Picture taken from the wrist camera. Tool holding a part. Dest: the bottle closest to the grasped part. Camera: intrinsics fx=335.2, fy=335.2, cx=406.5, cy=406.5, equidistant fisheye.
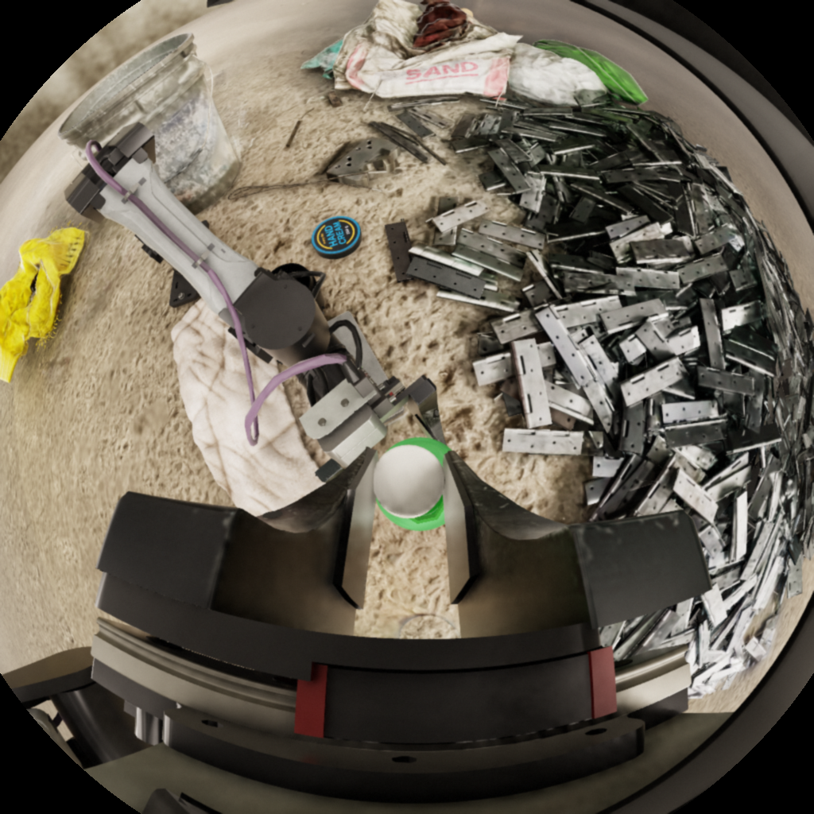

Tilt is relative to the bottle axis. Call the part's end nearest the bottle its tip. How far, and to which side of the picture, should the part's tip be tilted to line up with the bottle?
3° to the right

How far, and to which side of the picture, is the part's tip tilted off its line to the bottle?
3° to the left

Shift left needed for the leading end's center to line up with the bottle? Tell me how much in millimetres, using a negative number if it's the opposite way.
-6.5

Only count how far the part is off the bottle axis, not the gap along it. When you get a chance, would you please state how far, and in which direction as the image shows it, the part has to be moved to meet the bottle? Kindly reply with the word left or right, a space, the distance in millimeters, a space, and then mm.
right 6.5 mm

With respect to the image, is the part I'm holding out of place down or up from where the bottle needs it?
up

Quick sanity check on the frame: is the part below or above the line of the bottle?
Above

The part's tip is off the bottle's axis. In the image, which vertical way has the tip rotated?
Down

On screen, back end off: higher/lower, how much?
Higher, 13°
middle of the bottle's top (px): [422, 498]
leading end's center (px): [407, 485]
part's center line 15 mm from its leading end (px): [408, 479]
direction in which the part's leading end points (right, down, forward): [-0.02, 0.39, 0.92]
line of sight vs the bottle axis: 6 degrees
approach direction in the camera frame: [0.03, 0.17, 0.99]
